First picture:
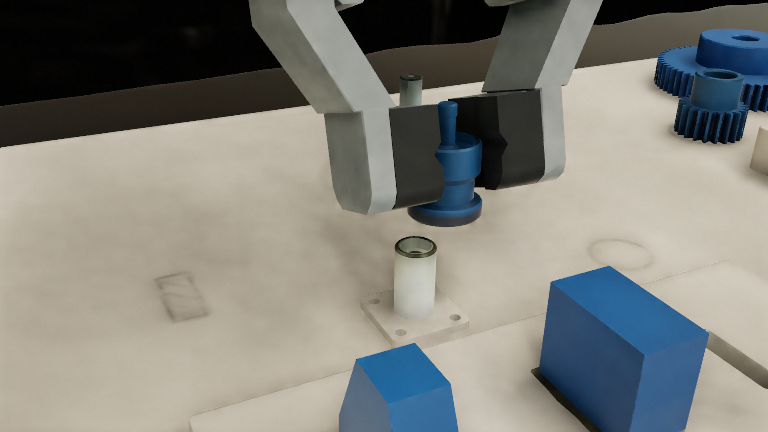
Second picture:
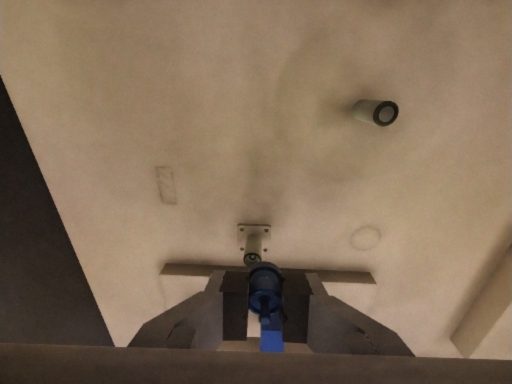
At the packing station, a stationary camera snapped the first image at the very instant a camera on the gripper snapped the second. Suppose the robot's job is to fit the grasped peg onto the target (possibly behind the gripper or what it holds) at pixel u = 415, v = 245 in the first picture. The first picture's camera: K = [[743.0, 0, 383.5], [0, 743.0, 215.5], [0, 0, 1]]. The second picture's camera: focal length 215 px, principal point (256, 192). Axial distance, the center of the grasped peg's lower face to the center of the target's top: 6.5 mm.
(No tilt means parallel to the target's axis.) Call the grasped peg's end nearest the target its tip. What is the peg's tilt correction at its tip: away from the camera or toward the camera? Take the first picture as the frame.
The tip needs 4.0° away from the camera.
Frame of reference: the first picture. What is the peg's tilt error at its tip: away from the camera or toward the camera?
The tip is off by 4.0° toward the camera.
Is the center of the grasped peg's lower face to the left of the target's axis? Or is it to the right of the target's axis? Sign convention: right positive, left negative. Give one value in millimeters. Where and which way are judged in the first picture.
+5
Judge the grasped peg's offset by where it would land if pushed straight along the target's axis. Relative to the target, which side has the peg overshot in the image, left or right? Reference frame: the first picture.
Right
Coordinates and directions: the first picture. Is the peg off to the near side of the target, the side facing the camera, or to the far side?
far
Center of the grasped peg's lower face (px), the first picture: (444, 213)
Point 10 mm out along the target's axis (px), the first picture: (417, 199)
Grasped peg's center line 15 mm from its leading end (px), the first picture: (446, 139)
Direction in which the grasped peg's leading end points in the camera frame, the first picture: [0.01, 0.92, 0.38]
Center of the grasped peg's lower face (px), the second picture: (264, 274)
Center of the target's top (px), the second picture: (252, 260)
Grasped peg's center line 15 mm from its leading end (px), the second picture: (264, 303)
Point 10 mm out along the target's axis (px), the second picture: (251, 277)
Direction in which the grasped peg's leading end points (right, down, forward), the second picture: [0.02, -0.36, 0.93]
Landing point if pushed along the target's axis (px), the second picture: (264, 263)
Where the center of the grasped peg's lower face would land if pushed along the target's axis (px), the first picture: (442, 242)
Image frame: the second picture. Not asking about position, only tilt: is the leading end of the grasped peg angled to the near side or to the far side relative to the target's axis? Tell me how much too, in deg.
4.1° to the far side
